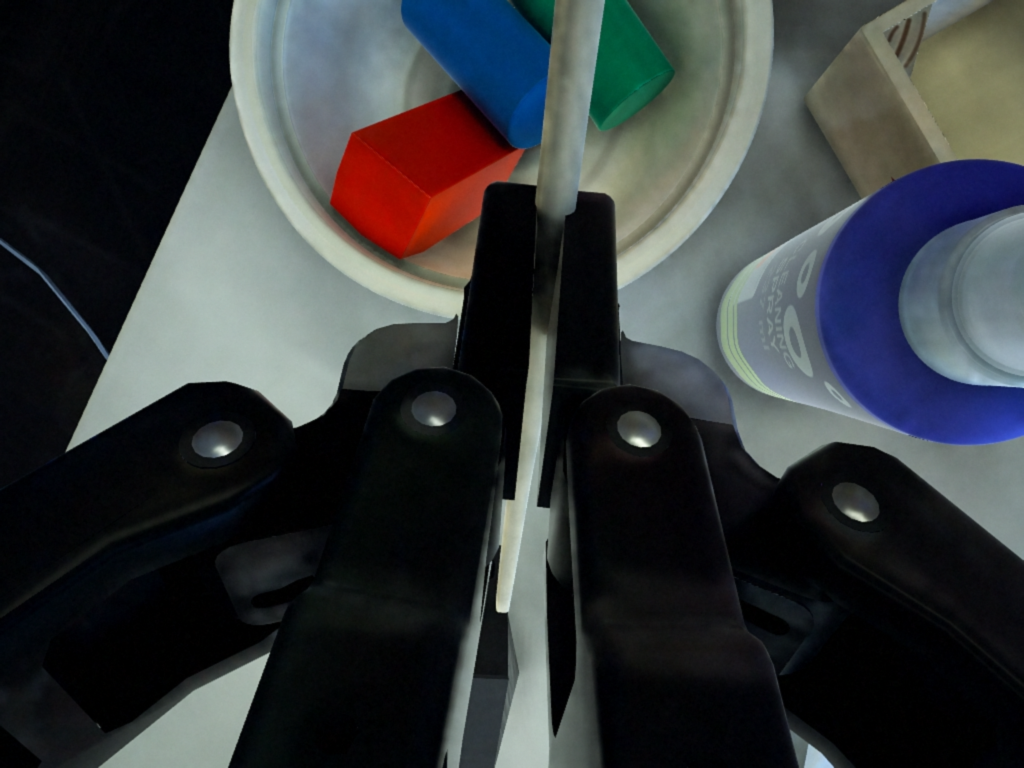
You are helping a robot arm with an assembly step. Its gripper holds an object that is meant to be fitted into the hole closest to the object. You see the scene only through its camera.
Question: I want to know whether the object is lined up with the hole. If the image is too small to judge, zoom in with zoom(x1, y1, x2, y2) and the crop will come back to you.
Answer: zoom(360, 498, 630, 768)
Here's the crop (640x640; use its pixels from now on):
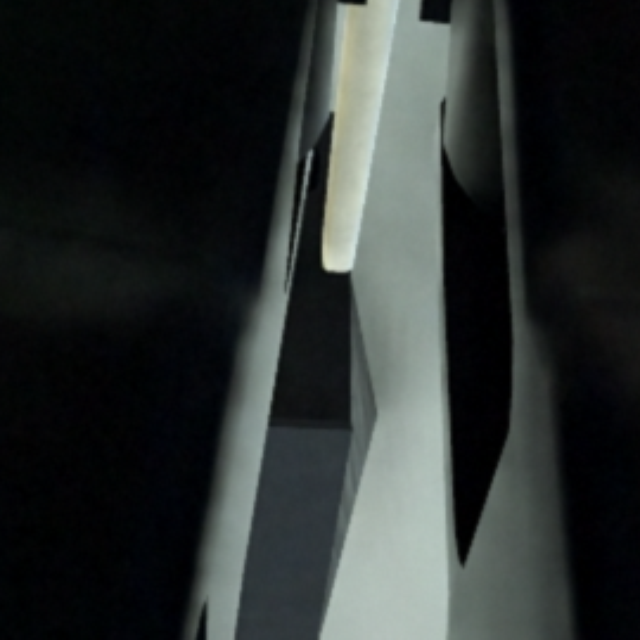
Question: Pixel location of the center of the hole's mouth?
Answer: (297, 167)
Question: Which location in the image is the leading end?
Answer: (338, 246)
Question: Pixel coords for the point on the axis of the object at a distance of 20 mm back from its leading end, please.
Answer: (349, 160)
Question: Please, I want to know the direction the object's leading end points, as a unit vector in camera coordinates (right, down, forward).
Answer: [-0.06, 0.63, 0.78]
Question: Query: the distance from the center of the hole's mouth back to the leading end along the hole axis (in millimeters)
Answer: 11.8
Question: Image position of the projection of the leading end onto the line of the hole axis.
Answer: (305, 98)
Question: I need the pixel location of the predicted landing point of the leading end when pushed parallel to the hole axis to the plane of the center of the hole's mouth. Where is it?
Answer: (328, 316)
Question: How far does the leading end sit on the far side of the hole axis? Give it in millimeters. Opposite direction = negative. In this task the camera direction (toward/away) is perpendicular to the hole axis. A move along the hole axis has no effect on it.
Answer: -19.4
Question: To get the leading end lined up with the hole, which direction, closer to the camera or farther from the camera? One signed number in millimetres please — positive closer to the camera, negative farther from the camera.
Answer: -19.4
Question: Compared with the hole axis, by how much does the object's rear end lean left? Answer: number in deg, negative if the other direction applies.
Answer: 1
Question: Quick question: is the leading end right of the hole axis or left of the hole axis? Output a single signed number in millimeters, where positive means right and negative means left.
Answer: 5.6
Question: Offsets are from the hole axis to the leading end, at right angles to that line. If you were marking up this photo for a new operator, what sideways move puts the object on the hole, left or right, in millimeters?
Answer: Left, 5.6 mm
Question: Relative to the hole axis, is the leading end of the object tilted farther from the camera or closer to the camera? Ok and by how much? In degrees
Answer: 14° farther
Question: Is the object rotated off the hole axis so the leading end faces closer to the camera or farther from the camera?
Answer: farther
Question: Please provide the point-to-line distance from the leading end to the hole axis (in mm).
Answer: 20.2
